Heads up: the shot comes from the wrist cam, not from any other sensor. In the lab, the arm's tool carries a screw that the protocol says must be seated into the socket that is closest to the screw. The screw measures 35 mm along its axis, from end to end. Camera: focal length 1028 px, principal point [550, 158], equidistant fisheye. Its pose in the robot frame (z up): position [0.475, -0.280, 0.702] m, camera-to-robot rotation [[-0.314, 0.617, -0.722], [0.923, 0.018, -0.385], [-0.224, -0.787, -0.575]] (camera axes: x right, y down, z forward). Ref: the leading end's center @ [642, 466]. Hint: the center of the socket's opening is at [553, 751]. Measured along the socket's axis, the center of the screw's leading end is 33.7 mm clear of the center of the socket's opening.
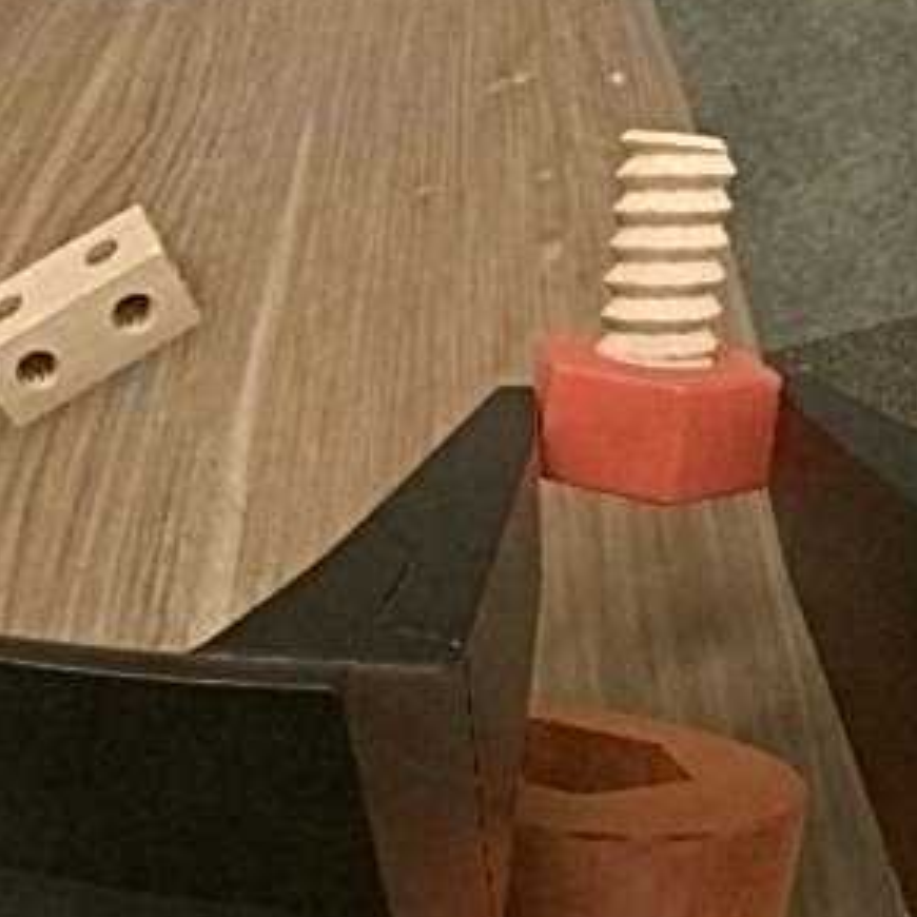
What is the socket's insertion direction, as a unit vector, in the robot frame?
[0.85, 0.00, -0.53]

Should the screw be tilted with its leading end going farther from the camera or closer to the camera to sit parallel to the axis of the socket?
closer

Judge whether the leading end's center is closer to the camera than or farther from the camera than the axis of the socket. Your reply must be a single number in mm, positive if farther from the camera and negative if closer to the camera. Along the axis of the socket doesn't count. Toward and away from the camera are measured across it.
-6

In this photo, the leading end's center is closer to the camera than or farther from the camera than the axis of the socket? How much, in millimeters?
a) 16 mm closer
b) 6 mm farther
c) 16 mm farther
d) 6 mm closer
d

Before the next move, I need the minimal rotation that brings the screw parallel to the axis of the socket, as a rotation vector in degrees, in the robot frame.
[2, -17, 4]

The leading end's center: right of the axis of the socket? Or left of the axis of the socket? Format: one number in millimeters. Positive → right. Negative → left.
+5

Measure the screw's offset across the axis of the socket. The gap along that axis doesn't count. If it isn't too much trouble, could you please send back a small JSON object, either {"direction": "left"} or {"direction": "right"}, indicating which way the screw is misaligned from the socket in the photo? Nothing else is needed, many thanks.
{"direction": "right"}
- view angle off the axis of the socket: 76°
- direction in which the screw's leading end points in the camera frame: [-0.10, 0.99, -0.01]
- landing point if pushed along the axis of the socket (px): [595, 769]
